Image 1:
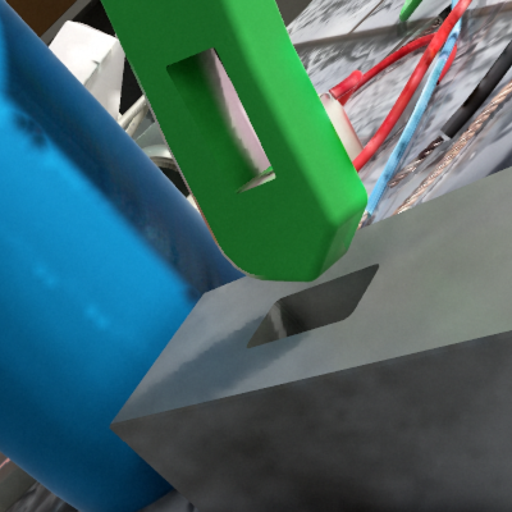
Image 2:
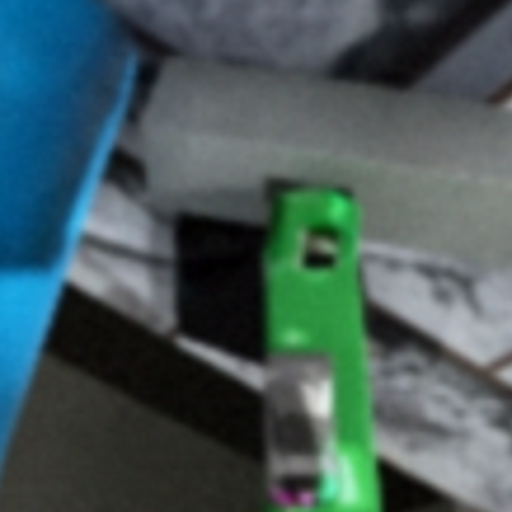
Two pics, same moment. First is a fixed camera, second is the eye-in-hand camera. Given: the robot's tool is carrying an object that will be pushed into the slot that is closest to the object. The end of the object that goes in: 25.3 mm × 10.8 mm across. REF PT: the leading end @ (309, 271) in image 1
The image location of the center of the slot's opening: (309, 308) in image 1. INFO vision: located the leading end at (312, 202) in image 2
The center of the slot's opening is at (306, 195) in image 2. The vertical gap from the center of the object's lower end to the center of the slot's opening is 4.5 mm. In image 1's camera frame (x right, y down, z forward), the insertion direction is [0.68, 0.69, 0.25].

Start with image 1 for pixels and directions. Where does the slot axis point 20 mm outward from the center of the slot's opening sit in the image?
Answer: (223, 219)

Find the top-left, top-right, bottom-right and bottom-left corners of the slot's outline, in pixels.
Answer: (276, 299), (382, 261), (349, 318), (243, 350)

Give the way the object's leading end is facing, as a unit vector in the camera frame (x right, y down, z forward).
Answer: [0.42, 0.87, 0.24]

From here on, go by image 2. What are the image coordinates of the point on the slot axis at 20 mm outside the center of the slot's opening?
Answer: (293, 248)

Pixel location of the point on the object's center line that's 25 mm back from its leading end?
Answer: (313, 255)

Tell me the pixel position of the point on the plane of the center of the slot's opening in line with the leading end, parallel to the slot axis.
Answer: (315, 190)

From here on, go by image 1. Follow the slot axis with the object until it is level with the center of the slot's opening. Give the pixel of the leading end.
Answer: (328, 291)

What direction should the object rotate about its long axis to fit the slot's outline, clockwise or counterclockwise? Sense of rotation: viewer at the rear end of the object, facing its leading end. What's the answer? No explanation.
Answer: clockwise

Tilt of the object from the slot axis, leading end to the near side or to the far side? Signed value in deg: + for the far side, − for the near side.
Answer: -0.9

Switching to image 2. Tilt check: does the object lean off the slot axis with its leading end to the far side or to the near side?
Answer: far side

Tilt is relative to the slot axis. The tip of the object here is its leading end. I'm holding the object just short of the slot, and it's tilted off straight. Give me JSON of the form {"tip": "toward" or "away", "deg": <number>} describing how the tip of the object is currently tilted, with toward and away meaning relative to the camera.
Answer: {"tip": "away", "deg": 16.4}

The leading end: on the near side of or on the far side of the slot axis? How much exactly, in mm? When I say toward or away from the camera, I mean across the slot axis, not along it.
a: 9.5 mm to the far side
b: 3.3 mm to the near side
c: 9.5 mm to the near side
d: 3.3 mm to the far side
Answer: b

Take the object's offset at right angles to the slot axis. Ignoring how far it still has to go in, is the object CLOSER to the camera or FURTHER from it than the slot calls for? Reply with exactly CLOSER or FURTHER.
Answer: CLOSER
